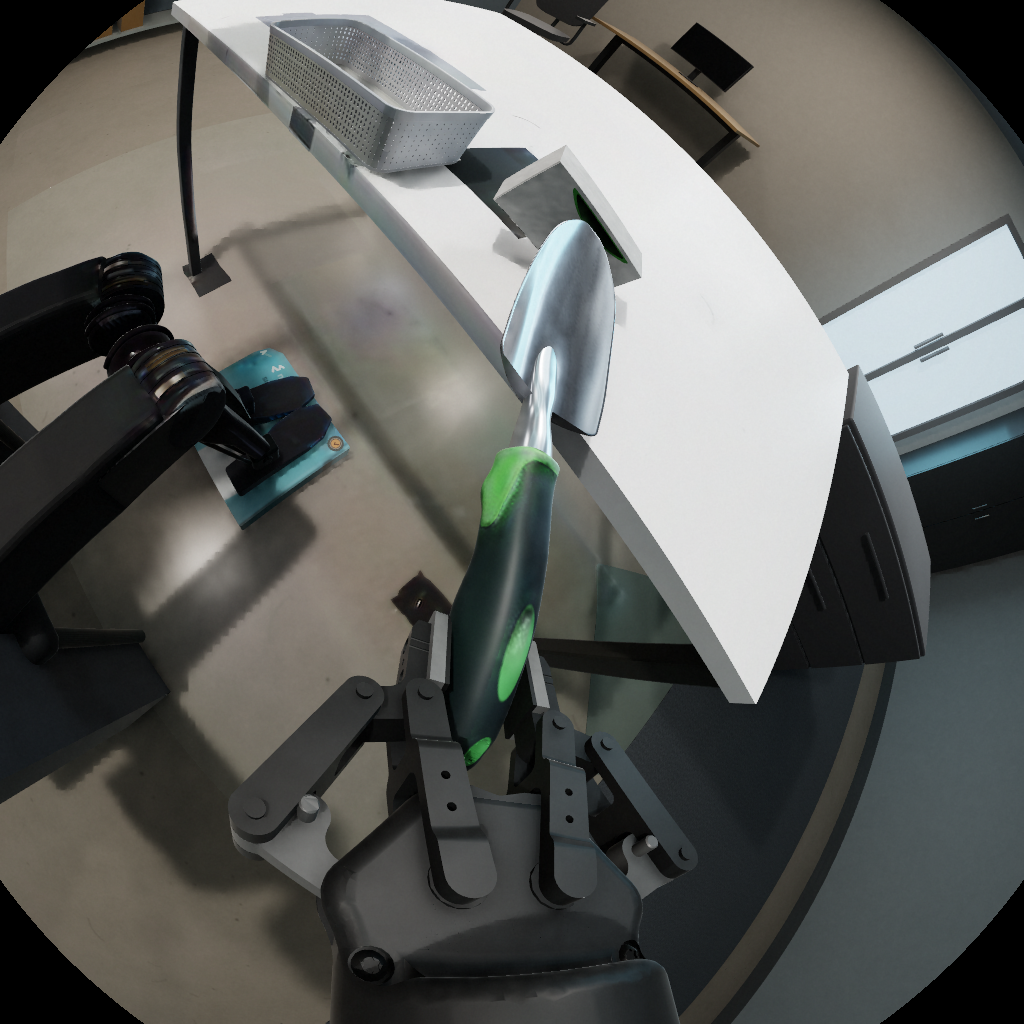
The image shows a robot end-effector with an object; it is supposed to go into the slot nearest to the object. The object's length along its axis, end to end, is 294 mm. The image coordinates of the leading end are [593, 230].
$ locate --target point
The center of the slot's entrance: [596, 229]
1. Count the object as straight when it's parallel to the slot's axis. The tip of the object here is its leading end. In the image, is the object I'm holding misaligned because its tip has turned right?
Yes
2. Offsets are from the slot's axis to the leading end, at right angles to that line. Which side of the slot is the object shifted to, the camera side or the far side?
The camera side, 5.5 mm.
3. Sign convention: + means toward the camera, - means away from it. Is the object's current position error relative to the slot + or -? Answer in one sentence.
The error is +.
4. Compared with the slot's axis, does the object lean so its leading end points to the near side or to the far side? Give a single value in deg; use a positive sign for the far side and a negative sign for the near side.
-7.7
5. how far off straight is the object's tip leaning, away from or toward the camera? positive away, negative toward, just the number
-7.7°
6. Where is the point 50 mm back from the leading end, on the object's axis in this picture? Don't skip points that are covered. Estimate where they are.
[577, 282]
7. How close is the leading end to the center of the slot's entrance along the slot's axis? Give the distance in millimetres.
11.9 mm
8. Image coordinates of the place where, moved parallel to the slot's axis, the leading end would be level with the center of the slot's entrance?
[594, 221]
